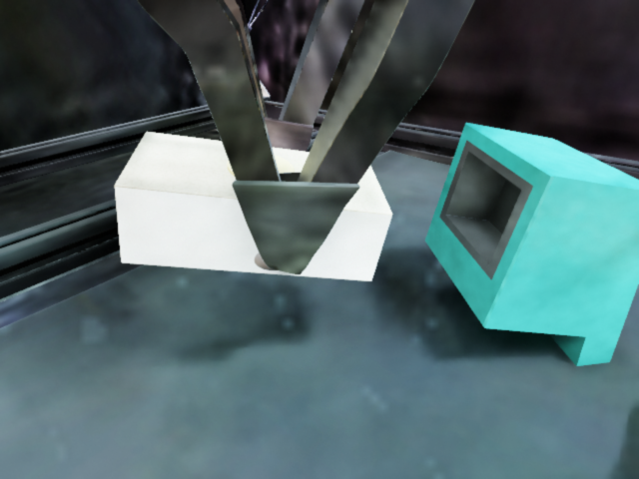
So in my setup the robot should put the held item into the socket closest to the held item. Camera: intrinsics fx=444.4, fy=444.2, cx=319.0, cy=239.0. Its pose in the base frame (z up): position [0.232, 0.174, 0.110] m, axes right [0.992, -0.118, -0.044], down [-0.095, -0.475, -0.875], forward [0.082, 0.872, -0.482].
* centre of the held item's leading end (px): (370, 217)
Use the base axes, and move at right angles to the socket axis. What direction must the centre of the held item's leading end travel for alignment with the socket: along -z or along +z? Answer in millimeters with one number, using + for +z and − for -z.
8.4
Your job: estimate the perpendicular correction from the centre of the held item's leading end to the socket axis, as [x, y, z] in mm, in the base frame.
[2.1, 1.8, 8.4]
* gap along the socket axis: 34.6 mm
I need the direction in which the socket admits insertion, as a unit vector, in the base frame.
[0.97, 0.00, -0.24]
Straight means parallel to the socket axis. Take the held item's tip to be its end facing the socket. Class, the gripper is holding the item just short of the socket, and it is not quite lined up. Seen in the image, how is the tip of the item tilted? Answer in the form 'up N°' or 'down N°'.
up 2°
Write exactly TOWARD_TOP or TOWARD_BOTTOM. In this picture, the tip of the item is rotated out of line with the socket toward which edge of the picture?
TOWARD_TOP
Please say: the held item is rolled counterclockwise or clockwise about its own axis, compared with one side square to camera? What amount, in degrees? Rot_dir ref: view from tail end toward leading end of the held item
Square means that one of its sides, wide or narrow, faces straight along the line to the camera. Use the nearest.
30° clockwise
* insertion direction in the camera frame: [0.97, 0.12, 0.20]
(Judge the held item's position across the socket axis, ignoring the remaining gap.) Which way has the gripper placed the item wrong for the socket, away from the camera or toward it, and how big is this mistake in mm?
Away from the camera, 1.5 mm.
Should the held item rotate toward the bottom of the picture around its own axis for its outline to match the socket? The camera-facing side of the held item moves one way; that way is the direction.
no
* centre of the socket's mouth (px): (478, 204)
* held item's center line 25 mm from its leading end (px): (290, 209)
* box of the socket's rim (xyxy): [445, 150, 521, 265]
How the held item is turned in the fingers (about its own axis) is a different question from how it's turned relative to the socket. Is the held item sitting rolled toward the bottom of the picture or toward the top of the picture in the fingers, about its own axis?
down
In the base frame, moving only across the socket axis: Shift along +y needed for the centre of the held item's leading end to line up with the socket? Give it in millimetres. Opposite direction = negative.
1.8
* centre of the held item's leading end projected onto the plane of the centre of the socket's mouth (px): (471, 230)
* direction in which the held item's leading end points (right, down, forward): [0.98, 0.09, 0.18]
